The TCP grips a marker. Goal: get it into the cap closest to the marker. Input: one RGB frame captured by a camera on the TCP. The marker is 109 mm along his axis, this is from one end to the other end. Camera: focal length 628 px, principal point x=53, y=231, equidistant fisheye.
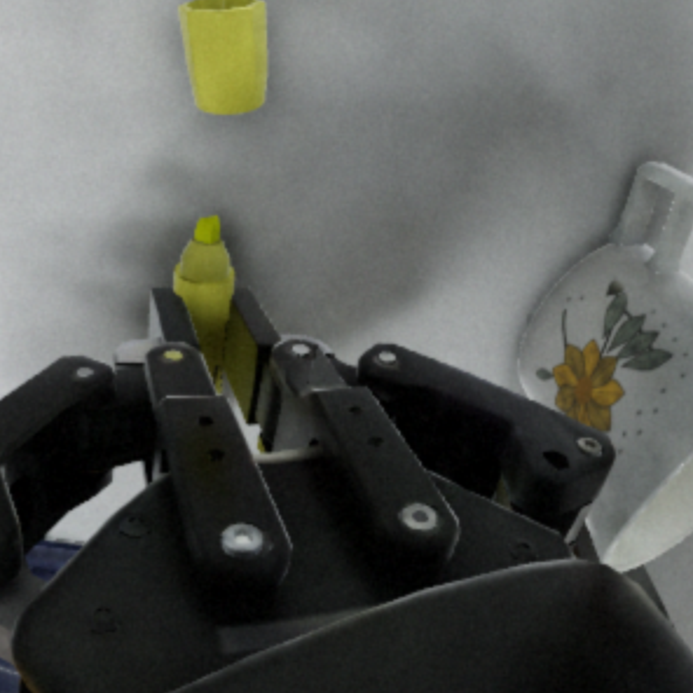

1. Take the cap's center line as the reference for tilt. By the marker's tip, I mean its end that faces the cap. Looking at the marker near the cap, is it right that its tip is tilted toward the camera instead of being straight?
No
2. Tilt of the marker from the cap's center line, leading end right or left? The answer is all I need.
Right
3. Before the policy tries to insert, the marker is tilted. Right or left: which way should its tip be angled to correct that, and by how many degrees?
Left, 7 degrees
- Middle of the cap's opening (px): x=230, y=102
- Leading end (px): x=210, y=214
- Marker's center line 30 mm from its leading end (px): x=202, y=318
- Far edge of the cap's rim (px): x=228, y=91
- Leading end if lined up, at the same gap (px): x=236, y=211
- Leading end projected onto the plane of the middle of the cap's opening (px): x=201, y=105
